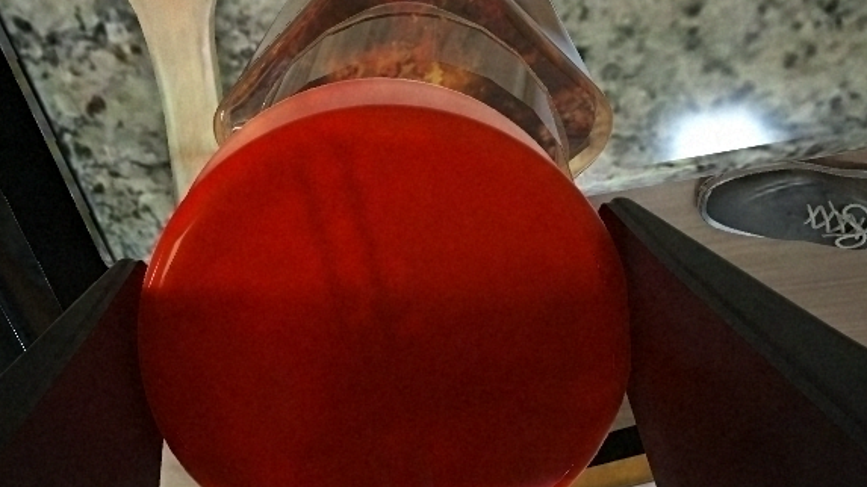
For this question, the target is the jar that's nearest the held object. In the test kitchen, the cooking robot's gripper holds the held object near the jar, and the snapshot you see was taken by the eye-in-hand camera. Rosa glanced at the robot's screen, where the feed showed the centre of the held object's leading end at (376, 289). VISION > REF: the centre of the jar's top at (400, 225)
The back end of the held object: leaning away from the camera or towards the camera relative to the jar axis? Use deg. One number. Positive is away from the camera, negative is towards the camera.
-14

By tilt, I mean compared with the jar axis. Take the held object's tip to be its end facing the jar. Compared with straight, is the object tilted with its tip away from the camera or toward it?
It's tilted with its tip away from the camera.

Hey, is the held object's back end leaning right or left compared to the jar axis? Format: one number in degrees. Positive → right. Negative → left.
5

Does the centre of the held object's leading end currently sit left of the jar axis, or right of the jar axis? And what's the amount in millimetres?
Left, 2.4 mm

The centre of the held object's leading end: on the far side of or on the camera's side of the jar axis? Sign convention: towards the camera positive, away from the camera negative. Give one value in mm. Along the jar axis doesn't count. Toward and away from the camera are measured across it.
-2.7

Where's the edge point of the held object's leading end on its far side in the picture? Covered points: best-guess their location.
(361, 469)

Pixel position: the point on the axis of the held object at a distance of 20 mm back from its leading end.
(382, 353)

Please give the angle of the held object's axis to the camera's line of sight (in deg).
21°

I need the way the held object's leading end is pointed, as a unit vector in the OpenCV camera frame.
[0.03, -0.30, 0.95]

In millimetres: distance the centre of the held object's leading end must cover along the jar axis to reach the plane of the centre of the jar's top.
13.2 mm

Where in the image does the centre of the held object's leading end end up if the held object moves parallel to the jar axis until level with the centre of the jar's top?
(382, 239)

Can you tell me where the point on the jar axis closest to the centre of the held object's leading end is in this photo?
(395, 274)

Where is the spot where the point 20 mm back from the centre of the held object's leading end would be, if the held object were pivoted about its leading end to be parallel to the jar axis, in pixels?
(363, 387)

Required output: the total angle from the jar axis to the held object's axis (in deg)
15°
